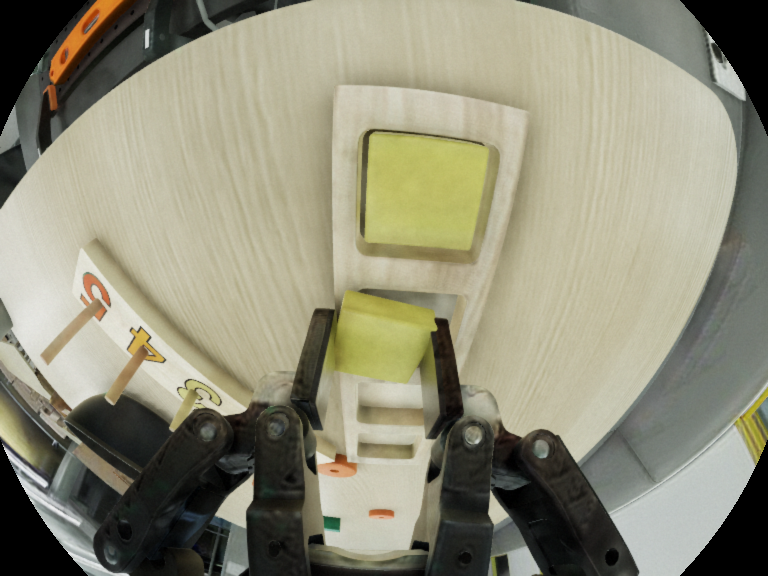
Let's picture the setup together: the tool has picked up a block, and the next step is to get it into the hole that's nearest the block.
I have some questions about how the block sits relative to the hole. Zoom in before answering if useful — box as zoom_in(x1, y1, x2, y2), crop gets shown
zoom_in(270, 200, 550, 480)
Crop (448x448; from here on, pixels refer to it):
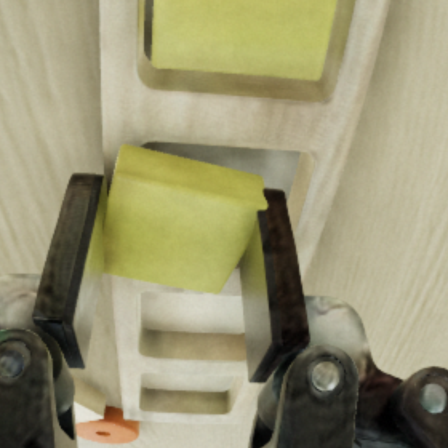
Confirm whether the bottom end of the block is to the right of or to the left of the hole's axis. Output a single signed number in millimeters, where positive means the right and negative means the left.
-10.2
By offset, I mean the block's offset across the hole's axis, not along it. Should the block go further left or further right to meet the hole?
right
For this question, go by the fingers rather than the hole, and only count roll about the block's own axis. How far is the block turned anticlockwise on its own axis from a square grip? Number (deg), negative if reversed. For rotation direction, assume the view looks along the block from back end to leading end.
-12
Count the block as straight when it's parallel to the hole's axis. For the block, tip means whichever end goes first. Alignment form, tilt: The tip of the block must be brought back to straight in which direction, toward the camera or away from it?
The tip must be brought back 3° away from the camera.
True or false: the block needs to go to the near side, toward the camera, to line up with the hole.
False
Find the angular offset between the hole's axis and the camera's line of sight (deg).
43 degrees
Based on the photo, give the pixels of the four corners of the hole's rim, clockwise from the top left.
(136, 140), (319, 152), (283, 270), (135, 263)
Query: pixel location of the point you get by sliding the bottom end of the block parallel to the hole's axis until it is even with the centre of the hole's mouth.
(175, 206)
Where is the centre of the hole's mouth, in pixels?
(219, 214)
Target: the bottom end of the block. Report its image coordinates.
(175, 209)
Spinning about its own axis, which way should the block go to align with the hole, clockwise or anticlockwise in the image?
It should go anticlockwise.
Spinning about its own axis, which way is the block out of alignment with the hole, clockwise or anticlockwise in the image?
It's out clockwise.
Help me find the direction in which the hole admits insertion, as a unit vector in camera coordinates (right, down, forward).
[0.02, -0.55, 0.84]
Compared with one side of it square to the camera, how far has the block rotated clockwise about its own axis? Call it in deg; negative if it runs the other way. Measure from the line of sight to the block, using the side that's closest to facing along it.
13
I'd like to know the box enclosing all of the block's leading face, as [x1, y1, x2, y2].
[98, 140, 264, 262]
